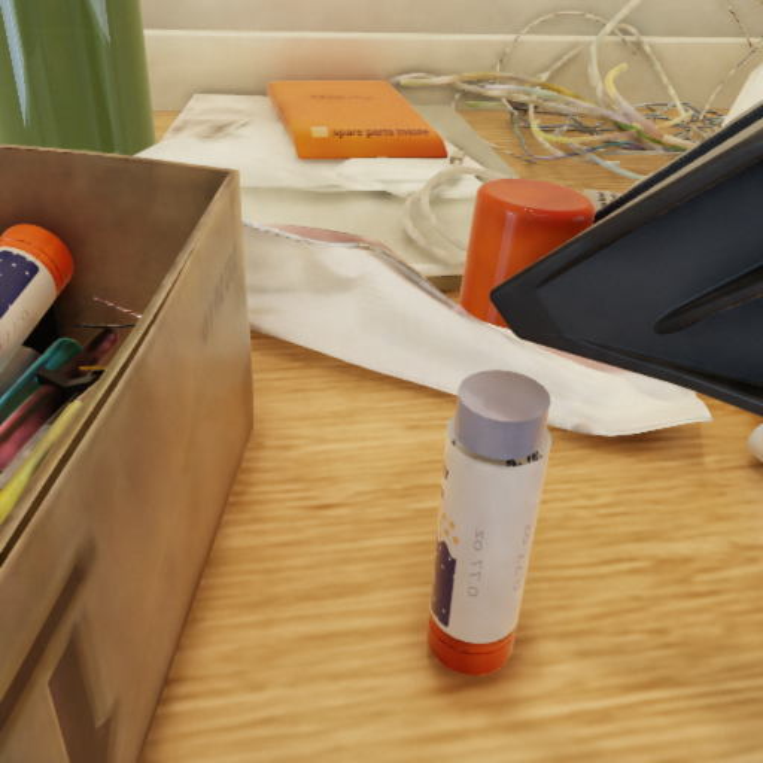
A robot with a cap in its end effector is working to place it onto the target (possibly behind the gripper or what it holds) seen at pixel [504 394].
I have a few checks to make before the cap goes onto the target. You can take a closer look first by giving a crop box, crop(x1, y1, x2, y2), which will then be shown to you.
crop(300, 150, 670, 520)
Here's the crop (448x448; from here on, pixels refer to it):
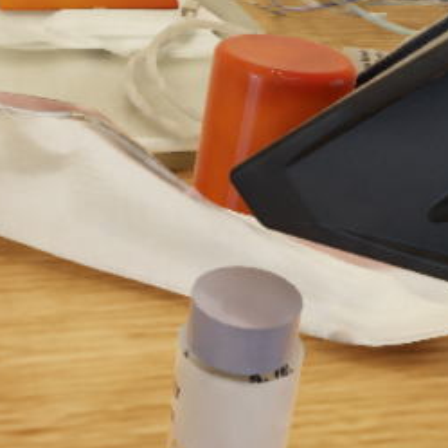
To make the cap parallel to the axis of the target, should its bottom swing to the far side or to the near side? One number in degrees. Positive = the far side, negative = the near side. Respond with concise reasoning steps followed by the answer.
If it were straight, the cap would be seen about 62° from end-on
It's seen about 68° from end-on
Its rear end leans 68 - 62 = 6° to the far side, so its bottom points to the near side
So: 6
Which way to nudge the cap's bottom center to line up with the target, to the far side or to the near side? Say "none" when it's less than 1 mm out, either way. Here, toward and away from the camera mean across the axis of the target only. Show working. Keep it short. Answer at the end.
Bottom at (261,190), target at (247,295)
Gap along the axis ≈ 17.6 mm
Pushed straight on, it lands at (249,266)
Its miss has a component of 29.3 px to the far side
Scale that way ≈ 2.7 px/mm
Offset = 29.3 / 2.7 = 10.9 mm
So: near side
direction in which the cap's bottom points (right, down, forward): [-0.10, 0.87, 0.48]
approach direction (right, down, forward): [-0.05, 0.83, 0.55]
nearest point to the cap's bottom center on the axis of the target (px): (259,217)
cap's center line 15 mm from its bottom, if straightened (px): (271,119)
